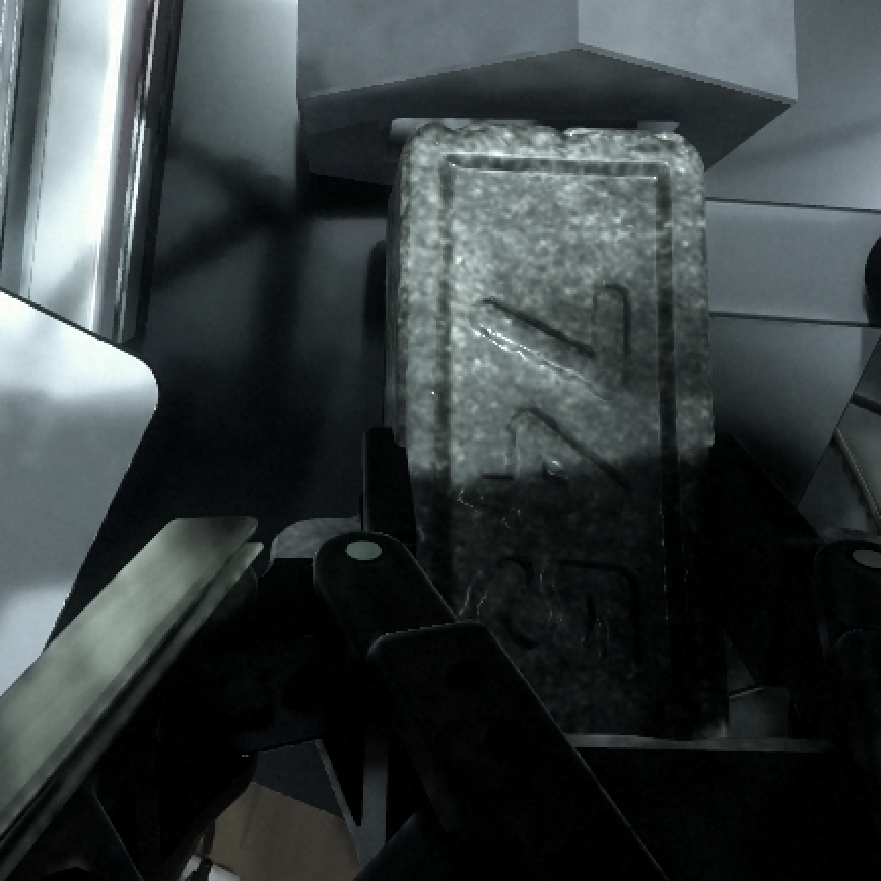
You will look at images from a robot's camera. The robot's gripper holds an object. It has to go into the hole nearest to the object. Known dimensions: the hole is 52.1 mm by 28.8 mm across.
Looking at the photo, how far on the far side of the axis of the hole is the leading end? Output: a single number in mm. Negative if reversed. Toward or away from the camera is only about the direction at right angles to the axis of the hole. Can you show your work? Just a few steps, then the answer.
Leading end at x=535, y=147, hole at x=523, y=143
Gap along the axis ≈ 4.1 mm
Pushed straight in, it lands at x=534, y=125
Its miss has a component of 17.2 px toward the camera
Scale that way ≈ 1.61 px/mm
Offset = 17.2 / 1.61 = 10.7 mm
Final answer: -10.7
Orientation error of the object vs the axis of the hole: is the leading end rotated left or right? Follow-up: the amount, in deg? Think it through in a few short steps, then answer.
Leading end at x=535, y=147
50 mm back along its center line: x=540, y=429
If it were straight, that would be at x=538, y=430
The difference has a component of 1.8 px right
At about 5.99 px/mm, that's 1.8 / 5.99 = 0.3 mm
Its rear end leans asin(0.3 / 50) = 0° that way
Final answer: 0°
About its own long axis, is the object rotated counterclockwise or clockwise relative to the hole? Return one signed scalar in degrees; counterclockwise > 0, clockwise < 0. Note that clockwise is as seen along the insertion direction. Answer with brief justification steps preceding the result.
Across its leading end, its midline runs from x=411, y=143 to x=657, y=151
Matched to the hole, that would run from x=411, y=145 to x=658, y=150
So it's rolled about 1° clockwise
Final answer: -1
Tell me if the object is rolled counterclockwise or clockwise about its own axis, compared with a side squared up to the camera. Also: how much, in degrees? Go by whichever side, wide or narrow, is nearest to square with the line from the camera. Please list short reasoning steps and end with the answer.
Across its leading end, its midline runs from x=411, y=143 to x=657, y=151
Square to the camera, that would run from x=412, y=153 to x=663, y=141
So it's rolled about 12° clockwise
Final answer: clockwise, 12°
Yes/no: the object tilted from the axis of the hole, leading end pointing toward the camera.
no
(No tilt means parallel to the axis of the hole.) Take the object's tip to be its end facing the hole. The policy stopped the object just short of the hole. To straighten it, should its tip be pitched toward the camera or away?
Its tip should be pitched toward the camera.
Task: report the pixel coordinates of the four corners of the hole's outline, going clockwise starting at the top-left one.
x=388, y=117, x=685, y=121, x=640, y=165, x=383, y=162
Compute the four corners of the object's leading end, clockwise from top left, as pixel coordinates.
x=417, y=113, x=683, y=121, x=634, y=177, x=405, y=170
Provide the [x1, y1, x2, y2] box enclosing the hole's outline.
[383, 117, 685, 165]
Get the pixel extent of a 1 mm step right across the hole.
5.4
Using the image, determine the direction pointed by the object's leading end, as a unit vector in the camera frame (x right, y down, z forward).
[0.02, -0.98, 0.22]
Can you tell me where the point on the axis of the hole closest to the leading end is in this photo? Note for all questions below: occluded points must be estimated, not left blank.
x=523, y=164
